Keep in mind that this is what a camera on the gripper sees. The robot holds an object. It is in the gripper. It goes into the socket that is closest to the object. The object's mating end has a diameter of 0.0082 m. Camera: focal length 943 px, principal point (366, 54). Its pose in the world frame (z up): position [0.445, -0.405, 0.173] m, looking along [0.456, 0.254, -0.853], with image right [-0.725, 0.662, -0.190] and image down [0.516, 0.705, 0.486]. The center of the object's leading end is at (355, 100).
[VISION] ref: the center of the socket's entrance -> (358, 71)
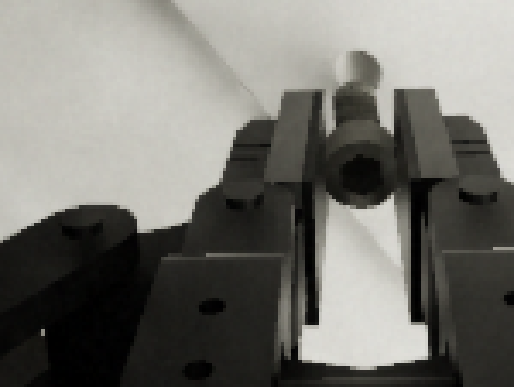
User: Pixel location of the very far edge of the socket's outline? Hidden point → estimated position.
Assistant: (351, 90)
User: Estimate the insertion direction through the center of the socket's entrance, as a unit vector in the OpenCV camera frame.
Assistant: [0.19, -0.49, 0.85]
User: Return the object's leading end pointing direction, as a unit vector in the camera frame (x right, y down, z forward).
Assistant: [-0.05, -0.39, 0.92]
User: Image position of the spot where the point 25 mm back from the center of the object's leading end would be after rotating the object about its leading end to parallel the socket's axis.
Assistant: (324, 179)
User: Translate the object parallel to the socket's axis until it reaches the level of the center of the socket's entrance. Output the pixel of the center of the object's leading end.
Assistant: (361, 84)
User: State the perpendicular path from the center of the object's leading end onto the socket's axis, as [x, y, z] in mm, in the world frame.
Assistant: [-1.4, -2.4, 0.0]
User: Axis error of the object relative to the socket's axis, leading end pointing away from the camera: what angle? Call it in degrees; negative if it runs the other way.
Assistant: 10.9
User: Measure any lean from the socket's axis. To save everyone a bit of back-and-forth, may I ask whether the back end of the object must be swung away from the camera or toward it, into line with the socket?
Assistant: Away
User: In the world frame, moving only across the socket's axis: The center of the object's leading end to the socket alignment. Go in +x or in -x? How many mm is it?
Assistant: -x, 1.4 mm
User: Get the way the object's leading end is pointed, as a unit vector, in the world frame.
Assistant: [0.25, -0.07, -0.96]
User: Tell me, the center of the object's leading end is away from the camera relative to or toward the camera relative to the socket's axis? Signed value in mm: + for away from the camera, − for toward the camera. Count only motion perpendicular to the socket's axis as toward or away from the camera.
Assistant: 2.4
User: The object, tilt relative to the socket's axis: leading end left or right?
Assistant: left
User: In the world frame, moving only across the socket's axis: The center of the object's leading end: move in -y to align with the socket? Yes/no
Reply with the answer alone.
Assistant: yes
